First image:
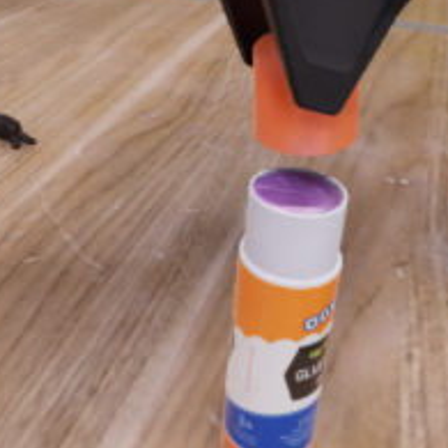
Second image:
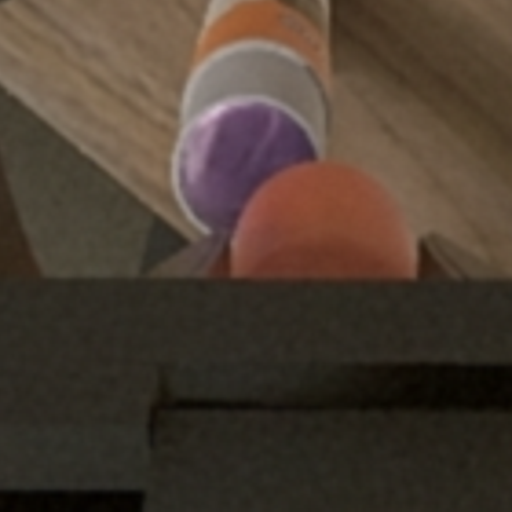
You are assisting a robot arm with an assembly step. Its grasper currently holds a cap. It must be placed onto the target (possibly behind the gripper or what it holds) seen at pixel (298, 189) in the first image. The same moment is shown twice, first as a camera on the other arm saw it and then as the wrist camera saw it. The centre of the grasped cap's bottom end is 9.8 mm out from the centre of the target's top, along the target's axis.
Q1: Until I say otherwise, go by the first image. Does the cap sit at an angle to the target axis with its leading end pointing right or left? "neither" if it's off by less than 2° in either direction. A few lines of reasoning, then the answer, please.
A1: Leading end at (305,130)
10 mm back along its center line: (305,96)
If it were straight, that would be at (310,96)
The difference has a component of 4.0 px left
At about 3.94 px/mm, that's 4.0 / 3.94 = 1.0 mm
Its rear end leans asin(1.0 / 10) = 6° that way, so its leading end points right
Final answer: Right
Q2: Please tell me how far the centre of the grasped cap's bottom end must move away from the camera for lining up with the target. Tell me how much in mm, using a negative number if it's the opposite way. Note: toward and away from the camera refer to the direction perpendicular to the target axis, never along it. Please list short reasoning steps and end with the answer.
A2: The first image: leading end at (305,130), target at (298,189)
The second image: leading end at (322,254), target at (248,171)
Let g be the gap along the axis, d the offset away from the first image's camera, and s the offset to the right in the first image
s ≈ -0.1 mm
In the first image it looks 15.4 mm out along the axis: 0.87 g + 0.5 d = 15.4
In the second image it looks 12.7 mm across the axis (right is positive): 0.91 d - 0.4 s = 12.7
Solving: g = 9.7 mm, d = 13.9 mm
Final answer: -13.9
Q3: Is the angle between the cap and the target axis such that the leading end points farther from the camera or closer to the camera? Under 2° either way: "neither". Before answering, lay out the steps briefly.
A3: If it were straight, the cap would be seen about 65° from end-on
It's seen about 62° from end-on
Its rear end leans 65 - 62 = 3° closer to the camera, so its leading end points farther from the camera
Final answer: Farther
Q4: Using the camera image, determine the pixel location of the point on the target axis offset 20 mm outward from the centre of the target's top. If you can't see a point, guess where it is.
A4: (307,117)
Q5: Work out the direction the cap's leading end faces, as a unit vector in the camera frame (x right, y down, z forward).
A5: [0.06, 0.91, 0.42]
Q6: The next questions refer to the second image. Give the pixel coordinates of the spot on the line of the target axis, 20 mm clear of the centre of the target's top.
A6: (238,246)
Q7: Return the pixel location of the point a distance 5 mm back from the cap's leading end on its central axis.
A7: (323,271)
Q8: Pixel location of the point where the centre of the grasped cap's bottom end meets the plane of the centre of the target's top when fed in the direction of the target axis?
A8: (322,217)
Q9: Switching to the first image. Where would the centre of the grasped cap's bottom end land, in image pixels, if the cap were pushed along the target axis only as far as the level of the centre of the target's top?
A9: (301,163)
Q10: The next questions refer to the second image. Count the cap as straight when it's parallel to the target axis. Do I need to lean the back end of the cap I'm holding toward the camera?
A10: No.
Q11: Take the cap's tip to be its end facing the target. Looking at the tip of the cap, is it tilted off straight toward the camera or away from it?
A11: Away
